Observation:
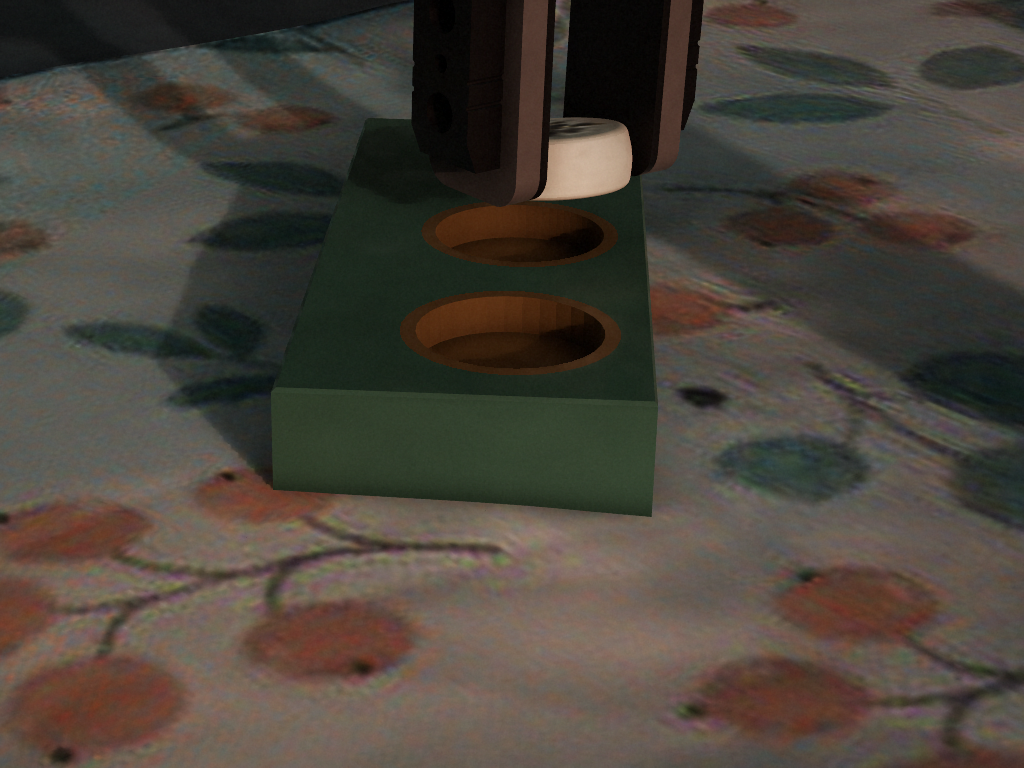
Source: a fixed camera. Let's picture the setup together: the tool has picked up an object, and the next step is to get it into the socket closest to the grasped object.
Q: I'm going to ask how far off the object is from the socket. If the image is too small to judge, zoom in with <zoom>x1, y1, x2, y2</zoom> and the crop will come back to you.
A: <zoom>410, 90, 840, 520</zoom>
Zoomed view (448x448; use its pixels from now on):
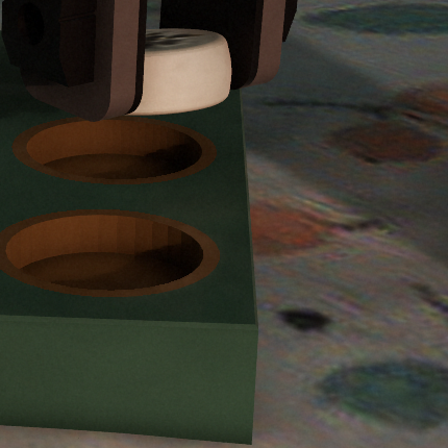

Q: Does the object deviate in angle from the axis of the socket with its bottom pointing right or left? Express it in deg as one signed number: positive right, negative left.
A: 5

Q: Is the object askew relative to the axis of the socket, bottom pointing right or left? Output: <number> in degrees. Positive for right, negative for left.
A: 5

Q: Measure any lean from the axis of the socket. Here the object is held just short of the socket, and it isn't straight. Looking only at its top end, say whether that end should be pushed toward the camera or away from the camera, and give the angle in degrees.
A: Toward the camera, 7°

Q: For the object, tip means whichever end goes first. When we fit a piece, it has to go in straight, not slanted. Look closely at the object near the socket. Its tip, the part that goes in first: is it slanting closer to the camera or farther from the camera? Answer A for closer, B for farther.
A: A

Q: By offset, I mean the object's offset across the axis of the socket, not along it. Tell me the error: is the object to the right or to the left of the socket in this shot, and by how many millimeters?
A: To the right, 6 millimeters

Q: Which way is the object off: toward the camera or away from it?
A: Toward the camera, 3 mm.

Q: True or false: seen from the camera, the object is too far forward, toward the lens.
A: True
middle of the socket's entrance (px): (114, 148)
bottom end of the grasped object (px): (155, 102)
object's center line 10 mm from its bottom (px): (152, 40)
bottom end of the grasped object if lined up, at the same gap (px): (115, 94)
